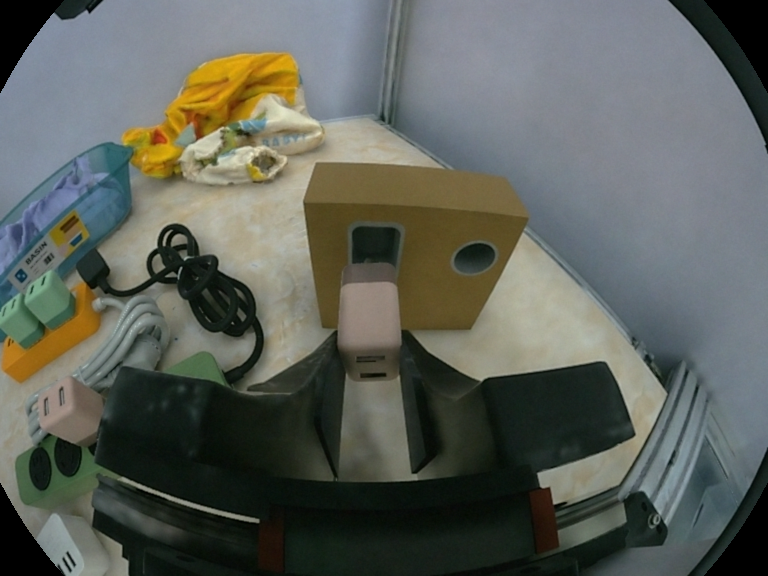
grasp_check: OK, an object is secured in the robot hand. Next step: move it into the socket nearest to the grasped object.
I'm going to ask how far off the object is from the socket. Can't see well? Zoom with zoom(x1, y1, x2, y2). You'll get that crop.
zoom(290, 190, 510, 410)
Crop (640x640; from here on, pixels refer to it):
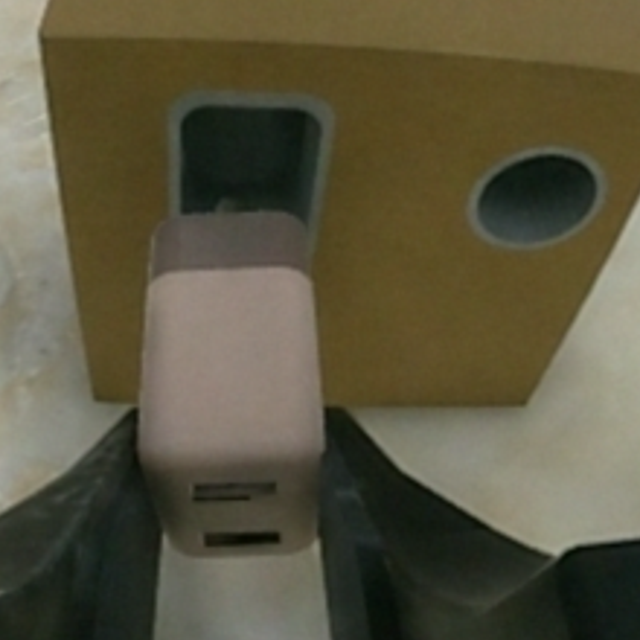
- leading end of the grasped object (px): [233, 221]
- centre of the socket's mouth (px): [246, 188]
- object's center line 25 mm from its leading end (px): [234, 324]
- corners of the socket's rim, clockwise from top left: [179, 104], [325, 109], [302, 258], [180, 255]
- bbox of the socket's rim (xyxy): [179, 104, 325, 258]
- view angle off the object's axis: 46.6 degrees
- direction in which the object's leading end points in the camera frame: [-0.04, -0.78, 0.63]
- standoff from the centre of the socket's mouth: 8.2 mm
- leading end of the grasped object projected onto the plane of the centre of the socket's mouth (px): [234, 192]
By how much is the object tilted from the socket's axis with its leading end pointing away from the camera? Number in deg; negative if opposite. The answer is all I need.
-0.2
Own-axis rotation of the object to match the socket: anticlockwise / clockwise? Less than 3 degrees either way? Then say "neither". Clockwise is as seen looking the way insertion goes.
clockwise
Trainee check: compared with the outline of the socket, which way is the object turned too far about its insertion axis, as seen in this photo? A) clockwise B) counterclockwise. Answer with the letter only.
B
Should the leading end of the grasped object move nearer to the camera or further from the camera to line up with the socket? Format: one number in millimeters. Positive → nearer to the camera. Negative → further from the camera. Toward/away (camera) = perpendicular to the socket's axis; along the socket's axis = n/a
+1.1
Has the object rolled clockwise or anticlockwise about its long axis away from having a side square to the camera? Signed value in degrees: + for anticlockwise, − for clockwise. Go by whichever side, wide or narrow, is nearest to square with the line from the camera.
+2.9
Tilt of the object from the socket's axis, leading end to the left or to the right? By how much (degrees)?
0.3 degrees left
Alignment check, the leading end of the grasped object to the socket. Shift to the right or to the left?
right
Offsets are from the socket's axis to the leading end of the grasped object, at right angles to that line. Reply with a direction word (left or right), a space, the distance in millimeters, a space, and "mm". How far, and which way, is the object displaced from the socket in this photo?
left 2.6 mm
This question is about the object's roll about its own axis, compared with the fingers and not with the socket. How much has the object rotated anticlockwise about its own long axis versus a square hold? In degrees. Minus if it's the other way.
+0.6
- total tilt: 0.4 degrees
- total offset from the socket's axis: 2.8 mm
